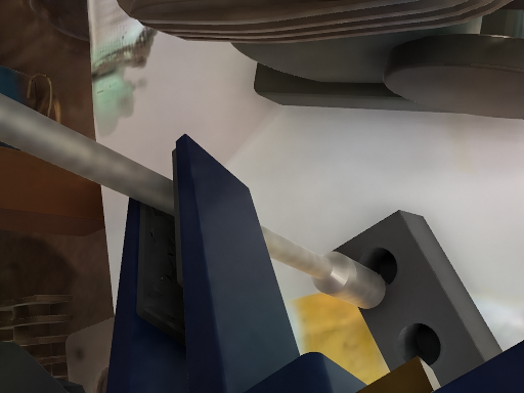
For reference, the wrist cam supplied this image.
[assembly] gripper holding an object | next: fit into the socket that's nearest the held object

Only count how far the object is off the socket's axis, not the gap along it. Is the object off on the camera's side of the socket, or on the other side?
the other side
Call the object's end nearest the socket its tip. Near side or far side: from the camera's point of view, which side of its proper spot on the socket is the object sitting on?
Far side
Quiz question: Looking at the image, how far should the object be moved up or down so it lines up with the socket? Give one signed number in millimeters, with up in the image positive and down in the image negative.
+9.4 mm
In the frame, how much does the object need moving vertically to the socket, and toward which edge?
9.4 mm, toward the top edge
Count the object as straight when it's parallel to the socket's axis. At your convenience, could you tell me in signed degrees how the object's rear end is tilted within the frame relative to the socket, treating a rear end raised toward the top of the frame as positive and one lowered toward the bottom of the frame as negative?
+12.1°
